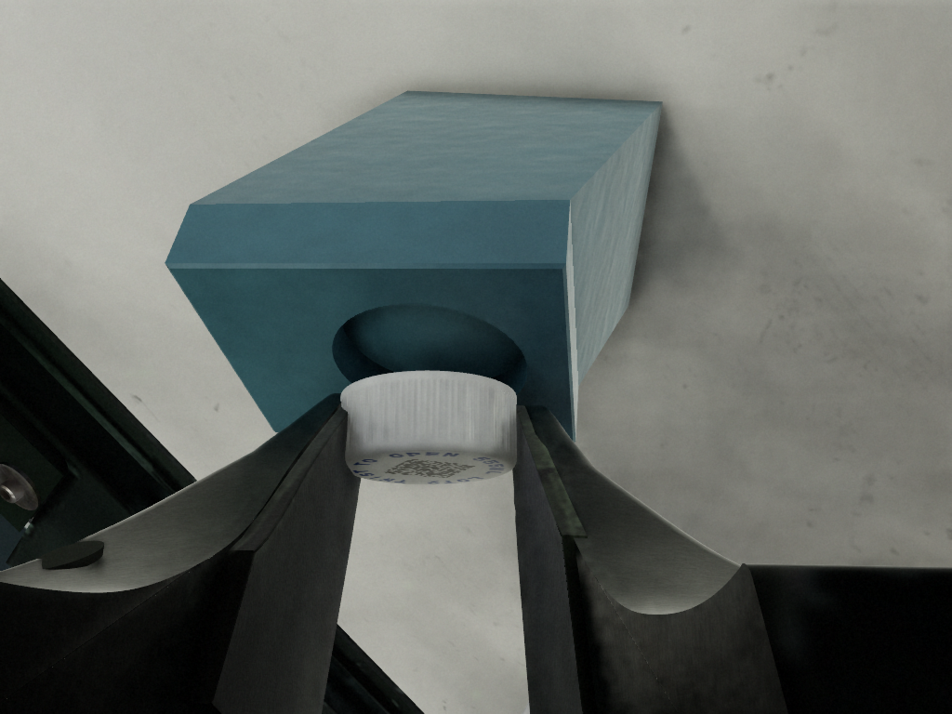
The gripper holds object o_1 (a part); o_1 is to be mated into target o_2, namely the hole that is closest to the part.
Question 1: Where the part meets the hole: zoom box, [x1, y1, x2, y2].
[210, 170, 570, 530]
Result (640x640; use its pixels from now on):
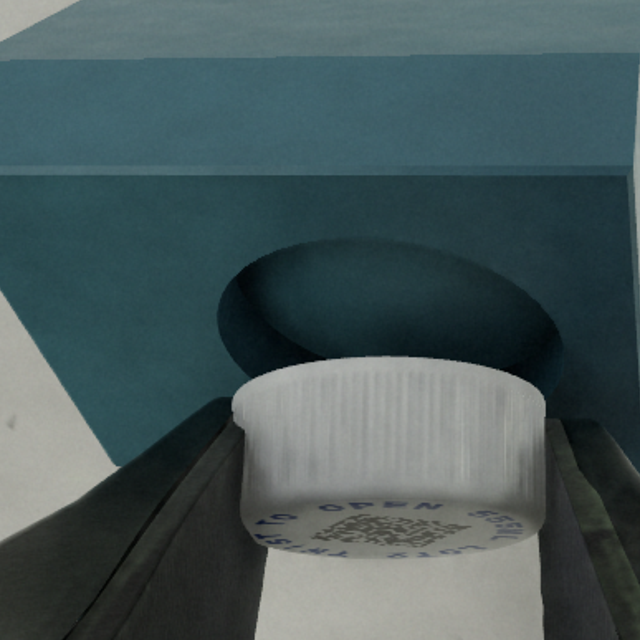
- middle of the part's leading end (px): (389, 405)
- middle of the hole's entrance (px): (390, 346)
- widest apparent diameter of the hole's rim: 349 px
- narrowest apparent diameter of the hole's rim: 192 px
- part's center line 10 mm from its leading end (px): (388, 506)
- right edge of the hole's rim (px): (561, 375)
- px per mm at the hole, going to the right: 10.1
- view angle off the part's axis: 73 degrees
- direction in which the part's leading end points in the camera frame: [-0.01, -0.94, 0.34]
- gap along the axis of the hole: 6.6 mm
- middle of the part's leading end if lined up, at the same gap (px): (380, 402)
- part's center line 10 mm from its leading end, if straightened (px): (374, 496)
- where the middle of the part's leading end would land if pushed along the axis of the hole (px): (398, 349)

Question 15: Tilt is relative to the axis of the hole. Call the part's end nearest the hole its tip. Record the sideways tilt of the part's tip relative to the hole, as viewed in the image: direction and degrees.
Left, 9°

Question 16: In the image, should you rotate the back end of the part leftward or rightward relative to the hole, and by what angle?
Leftward, 9°

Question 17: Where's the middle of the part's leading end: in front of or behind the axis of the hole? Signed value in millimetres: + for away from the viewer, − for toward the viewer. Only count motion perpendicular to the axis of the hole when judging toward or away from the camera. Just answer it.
0.2

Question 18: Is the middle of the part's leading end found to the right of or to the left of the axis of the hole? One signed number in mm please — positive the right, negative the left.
0.9

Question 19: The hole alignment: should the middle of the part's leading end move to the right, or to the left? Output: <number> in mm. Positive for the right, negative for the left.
-0.9

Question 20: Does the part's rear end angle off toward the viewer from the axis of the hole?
no

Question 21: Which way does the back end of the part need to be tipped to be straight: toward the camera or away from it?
The back end needs to be tipped toward the camera.
